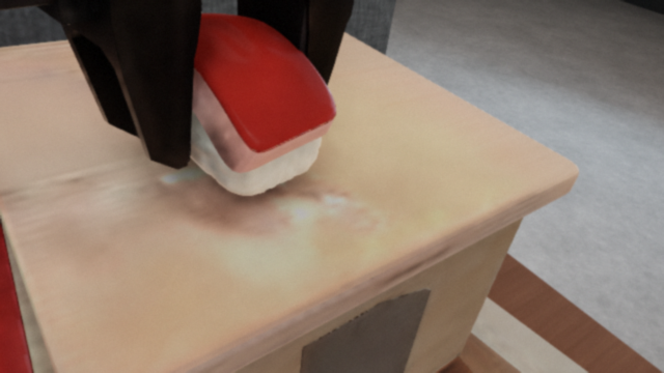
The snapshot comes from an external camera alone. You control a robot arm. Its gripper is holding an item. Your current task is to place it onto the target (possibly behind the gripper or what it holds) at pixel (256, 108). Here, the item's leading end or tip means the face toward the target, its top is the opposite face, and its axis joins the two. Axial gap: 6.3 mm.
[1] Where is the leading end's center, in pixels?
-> [227, 138]
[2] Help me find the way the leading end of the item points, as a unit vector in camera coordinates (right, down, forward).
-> [-0.18, 0.75, 0.63]
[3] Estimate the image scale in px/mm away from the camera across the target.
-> 1.4
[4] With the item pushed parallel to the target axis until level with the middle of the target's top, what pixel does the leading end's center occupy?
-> [227, 157]
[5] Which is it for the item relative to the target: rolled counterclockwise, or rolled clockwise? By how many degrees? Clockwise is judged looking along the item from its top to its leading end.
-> 9° counterclockwise
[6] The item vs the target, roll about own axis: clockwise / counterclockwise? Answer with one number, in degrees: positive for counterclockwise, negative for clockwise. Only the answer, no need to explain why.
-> 9
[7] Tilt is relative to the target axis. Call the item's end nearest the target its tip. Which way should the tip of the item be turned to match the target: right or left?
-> Right
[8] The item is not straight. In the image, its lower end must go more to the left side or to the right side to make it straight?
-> right
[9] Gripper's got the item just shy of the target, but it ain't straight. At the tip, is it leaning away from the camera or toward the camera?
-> Away
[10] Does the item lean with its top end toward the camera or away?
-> toward
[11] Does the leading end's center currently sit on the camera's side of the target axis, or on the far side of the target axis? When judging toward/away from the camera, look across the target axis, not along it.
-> Camera's side
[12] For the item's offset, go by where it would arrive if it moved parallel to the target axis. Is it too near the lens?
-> Yes
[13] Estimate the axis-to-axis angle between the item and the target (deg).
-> 5
